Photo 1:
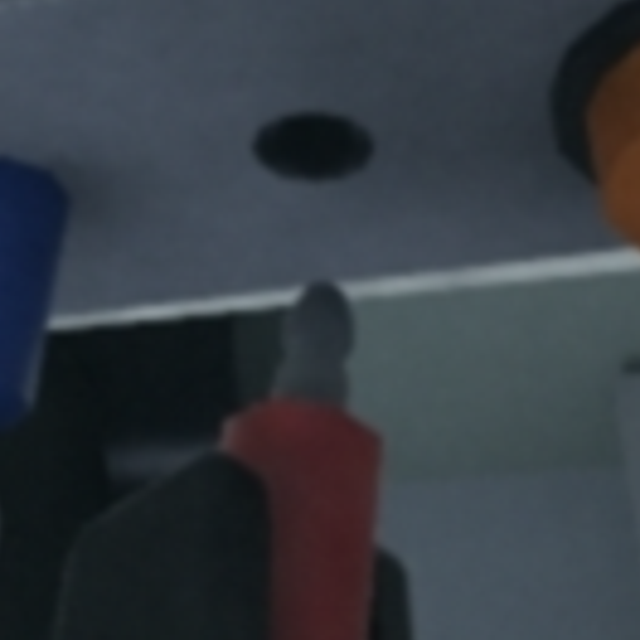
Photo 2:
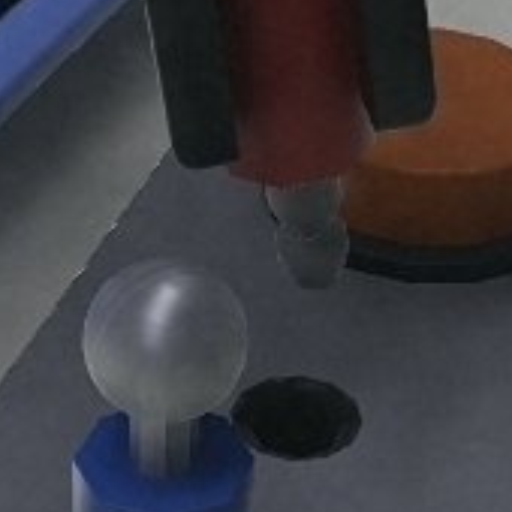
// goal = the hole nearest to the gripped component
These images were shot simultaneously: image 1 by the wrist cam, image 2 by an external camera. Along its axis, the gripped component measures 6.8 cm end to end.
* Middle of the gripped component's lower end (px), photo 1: (324, 294)
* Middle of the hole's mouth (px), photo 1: (313, 147)
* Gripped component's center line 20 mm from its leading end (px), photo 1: (301, 462)
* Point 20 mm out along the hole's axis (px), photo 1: (309, 296)
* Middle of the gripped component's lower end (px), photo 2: (317, 278)
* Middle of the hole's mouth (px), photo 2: (296, 417)
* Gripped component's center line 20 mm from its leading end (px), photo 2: (294, 128)
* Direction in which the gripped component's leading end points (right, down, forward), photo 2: [0.14, 0.78, 0.61]
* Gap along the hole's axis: 19 mm
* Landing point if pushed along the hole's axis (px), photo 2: (308, 411)
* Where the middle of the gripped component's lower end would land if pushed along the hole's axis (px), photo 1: (327, 150)
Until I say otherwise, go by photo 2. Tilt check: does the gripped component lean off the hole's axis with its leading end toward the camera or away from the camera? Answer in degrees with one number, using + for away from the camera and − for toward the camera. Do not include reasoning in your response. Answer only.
1
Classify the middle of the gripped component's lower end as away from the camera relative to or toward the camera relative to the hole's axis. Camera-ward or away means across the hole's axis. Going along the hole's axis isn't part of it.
Away
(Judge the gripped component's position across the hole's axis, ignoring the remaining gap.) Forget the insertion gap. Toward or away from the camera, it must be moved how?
Toward the camera
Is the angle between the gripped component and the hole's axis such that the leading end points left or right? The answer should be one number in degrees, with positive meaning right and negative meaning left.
10
